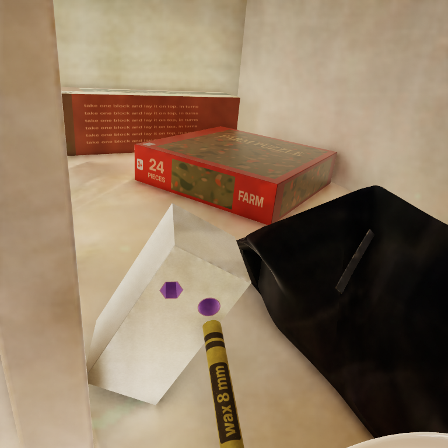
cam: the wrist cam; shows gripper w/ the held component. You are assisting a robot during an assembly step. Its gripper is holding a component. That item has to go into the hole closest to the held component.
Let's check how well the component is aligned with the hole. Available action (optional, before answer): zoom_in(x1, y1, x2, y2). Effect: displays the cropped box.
zoom_in(140, 280, 270, 410)
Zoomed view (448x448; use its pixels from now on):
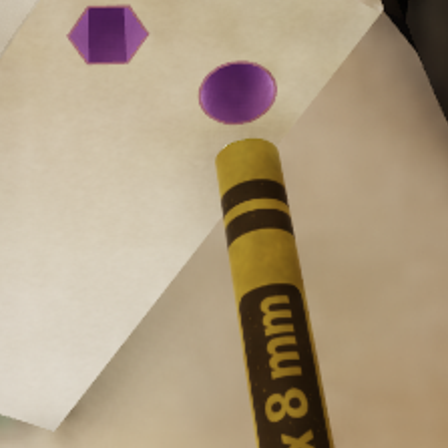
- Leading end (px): [246, 155]
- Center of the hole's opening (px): [237, 93]
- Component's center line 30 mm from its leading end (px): [285, 390]
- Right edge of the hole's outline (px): [273, 86]
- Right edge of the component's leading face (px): [278, 149]
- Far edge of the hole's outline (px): [242, 121]
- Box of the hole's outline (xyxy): [201, 63, 273, 122]
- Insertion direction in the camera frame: [-0.14, -0.43, 0.89]
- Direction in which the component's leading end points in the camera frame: [-0.17, -0.65, 0.74]
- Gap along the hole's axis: 12.4 mm
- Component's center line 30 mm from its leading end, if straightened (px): [279, 347]
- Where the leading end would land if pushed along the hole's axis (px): [236, 93]
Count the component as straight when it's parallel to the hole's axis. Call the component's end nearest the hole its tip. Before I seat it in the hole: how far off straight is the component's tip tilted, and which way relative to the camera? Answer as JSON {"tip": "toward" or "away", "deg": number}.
{"tip": "toward", "deg": 15}
